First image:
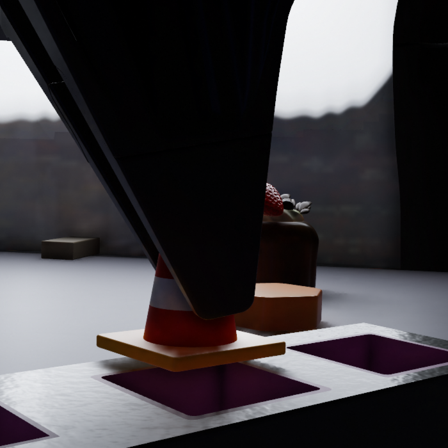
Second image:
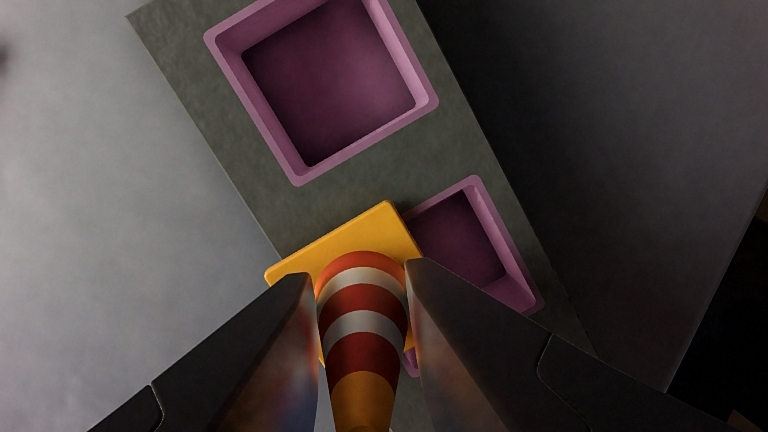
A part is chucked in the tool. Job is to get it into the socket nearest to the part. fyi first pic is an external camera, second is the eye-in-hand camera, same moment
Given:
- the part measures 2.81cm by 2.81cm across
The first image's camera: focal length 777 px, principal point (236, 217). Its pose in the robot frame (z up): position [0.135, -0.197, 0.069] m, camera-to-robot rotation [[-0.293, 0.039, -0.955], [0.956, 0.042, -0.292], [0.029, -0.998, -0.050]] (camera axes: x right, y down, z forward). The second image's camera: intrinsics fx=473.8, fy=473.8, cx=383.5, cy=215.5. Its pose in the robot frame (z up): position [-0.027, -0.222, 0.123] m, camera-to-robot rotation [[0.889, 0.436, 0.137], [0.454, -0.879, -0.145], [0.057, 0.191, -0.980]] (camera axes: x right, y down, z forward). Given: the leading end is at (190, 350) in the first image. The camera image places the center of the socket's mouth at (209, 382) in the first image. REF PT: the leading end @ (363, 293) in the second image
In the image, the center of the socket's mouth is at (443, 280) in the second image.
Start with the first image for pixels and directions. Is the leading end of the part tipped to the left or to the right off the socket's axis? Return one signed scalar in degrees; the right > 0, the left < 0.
0

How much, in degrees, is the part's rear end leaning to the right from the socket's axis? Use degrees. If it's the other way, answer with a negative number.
0

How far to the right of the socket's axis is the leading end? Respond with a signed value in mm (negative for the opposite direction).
-3.8

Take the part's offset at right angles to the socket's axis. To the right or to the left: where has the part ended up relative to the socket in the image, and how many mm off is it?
To the left, 3.8 mm

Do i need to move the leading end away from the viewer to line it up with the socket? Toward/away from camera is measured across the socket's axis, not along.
no

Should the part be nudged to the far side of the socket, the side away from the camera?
No

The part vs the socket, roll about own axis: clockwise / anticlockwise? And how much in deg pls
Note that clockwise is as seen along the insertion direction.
anticlockwise, 1 deg

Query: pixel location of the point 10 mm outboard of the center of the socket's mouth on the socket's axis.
(210, 328)

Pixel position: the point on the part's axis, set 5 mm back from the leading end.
(190, 326)

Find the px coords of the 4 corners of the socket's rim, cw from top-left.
(98, 376), (222, 357), (323, 388), (192, 417)

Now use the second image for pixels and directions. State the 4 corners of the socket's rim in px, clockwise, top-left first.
(344, 255), (473, 182), (537, 303), (415, 370)

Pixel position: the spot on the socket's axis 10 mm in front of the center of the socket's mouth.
(453, 297)

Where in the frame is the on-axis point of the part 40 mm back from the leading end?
(362, 417)

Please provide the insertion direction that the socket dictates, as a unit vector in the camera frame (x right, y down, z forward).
[-0.06, -0.19, 0.98]

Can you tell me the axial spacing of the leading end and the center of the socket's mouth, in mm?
2.3 mm

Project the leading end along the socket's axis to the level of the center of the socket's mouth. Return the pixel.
(363, 289)

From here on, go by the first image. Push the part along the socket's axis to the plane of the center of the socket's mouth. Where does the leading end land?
(189, 361)
